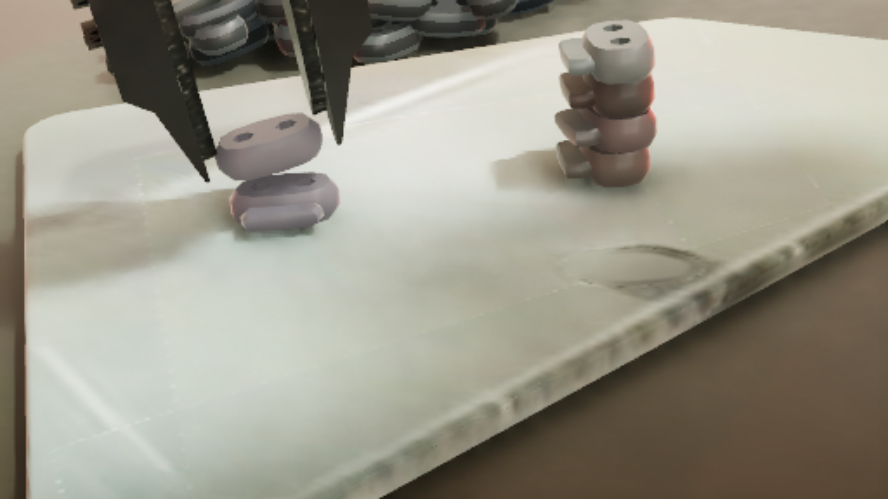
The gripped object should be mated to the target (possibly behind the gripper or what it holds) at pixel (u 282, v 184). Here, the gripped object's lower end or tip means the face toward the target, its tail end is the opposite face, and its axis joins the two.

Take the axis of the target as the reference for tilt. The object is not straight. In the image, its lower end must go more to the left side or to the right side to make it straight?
left

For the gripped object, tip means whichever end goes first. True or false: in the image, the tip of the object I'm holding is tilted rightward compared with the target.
True

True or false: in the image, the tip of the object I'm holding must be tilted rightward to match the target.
False

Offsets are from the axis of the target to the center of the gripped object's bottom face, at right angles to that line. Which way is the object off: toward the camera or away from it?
Away from the camera, 6.5 mm.

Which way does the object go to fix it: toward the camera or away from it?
Toward the camera, 6.5 mm.

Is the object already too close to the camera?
No

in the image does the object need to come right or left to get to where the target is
right

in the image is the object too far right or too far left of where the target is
too far left

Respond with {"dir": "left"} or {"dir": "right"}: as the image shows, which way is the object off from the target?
{"dir": "left"}

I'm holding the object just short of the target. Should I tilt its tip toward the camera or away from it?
Toward the camera.
